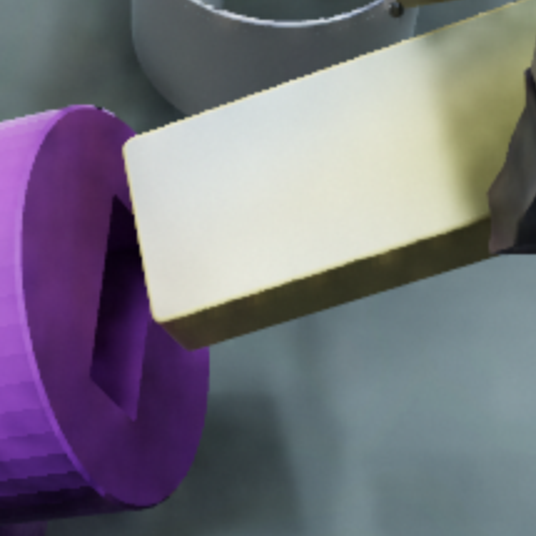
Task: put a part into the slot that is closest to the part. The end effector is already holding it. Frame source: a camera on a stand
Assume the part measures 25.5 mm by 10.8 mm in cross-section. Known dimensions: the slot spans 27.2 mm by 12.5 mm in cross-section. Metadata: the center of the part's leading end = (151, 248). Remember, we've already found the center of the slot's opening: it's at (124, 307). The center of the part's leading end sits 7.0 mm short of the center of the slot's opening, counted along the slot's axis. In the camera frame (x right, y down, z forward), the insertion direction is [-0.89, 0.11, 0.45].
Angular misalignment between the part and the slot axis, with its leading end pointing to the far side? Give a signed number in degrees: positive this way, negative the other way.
-10
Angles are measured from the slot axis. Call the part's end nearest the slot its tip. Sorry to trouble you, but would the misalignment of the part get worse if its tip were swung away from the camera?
No
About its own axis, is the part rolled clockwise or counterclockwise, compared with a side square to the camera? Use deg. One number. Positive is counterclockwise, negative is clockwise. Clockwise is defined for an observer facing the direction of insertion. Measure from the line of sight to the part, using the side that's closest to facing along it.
-29
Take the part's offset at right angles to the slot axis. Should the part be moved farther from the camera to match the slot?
Yes
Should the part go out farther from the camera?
Yes
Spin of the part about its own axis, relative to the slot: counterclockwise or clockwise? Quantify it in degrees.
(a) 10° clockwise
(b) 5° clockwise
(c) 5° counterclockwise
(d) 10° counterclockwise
d
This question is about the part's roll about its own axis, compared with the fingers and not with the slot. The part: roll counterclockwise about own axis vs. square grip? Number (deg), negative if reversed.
5
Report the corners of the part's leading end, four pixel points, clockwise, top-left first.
(119, 140), (151, 177), (183, 355), (152, 325)
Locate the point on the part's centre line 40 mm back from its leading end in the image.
(466, 143)
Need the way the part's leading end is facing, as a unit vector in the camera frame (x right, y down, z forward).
[-0.92, 0.27, 0.30]
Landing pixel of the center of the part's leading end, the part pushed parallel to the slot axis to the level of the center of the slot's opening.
(102, 257)
